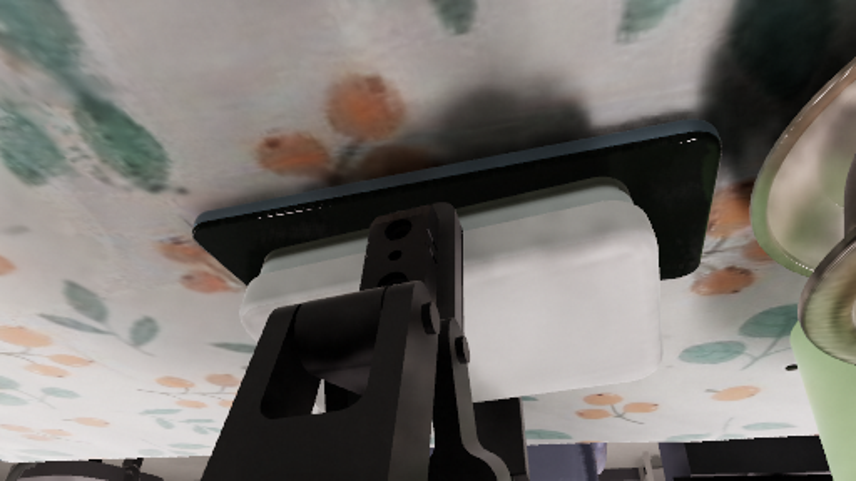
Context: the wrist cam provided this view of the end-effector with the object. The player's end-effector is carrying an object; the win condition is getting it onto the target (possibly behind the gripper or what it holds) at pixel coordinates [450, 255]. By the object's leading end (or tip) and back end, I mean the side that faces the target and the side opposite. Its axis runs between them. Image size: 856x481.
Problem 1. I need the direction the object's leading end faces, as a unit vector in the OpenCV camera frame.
[0.03, -0.69, 0.72]
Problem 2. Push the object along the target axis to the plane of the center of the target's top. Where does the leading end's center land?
[455, 237]
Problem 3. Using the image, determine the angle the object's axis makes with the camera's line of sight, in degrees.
48.7
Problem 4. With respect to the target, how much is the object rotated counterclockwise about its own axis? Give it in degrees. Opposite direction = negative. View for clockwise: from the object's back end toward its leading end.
1.3
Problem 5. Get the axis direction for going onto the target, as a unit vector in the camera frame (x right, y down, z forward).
[0.02, -0.83, 0.56]
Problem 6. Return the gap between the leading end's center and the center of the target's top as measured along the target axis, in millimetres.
18
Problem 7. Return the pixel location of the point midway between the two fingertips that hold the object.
[455, 308]
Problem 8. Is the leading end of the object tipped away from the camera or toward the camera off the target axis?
Away
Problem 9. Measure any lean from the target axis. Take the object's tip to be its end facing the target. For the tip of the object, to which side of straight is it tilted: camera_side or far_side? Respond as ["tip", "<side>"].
["tip", "far_side"]
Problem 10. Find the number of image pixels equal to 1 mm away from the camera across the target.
1.6
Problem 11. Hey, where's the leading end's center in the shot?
[455, 286]
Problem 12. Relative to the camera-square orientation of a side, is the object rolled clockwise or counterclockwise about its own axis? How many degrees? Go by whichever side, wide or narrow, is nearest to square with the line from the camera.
15.9° counterclockwise
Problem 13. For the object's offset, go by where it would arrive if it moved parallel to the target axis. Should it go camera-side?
No.
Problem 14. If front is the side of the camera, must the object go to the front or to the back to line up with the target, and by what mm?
To the back, 11 mm.
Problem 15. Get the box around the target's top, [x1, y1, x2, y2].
[177, 129, 729, 326]
